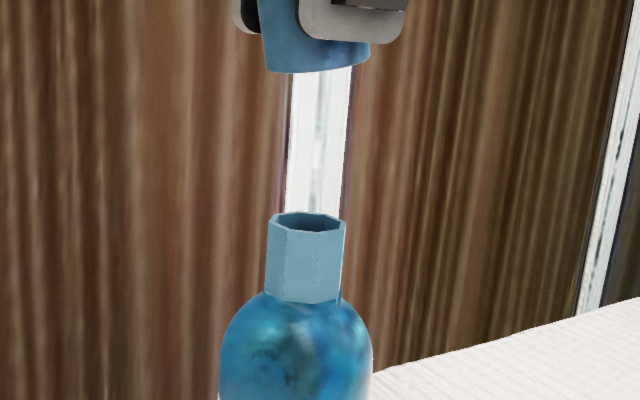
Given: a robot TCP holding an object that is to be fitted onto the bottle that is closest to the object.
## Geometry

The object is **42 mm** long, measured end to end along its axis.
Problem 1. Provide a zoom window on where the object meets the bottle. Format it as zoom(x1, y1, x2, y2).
zoom(140, 0, 470, 330)
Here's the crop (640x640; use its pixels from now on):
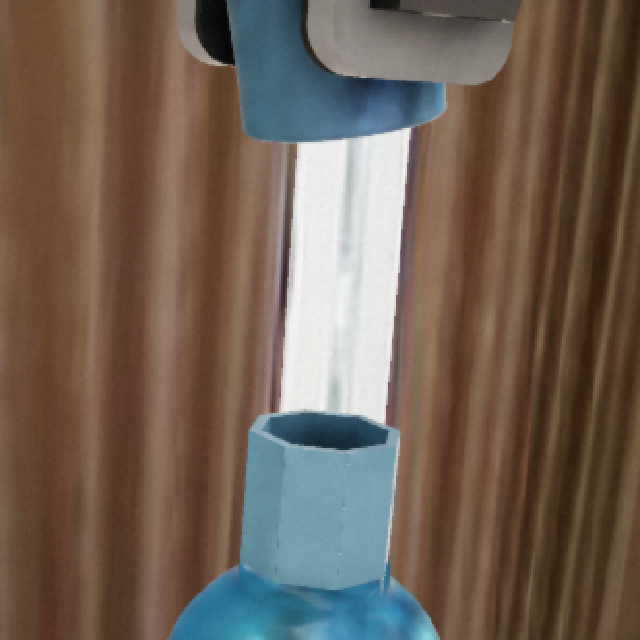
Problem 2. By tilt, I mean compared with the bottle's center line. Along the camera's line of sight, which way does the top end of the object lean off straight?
Toward the camera
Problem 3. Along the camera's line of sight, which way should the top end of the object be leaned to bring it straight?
Away from the camera
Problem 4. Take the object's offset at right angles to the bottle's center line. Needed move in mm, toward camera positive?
3 mm
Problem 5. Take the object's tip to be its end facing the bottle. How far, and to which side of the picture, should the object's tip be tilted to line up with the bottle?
11° to the left
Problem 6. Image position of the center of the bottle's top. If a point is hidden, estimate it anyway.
(325, 429)
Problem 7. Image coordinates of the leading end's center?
(345, 124)
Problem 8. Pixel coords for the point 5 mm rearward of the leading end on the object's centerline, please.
(340, 80)
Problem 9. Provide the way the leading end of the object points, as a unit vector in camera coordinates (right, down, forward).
[0.11, 0.93, 0.34]
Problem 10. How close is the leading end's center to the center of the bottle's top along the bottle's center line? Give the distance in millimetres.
36 mm
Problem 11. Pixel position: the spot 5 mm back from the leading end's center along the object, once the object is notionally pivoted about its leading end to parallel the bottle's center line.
(349, 79)
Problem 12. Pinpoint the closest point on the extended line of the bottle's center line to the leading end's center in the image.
(349, 125)
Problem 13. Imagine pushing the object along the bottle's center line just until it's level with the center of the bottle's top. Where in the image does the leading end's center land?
(321, 423)
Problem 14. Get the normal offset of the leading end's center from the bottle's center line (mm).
3
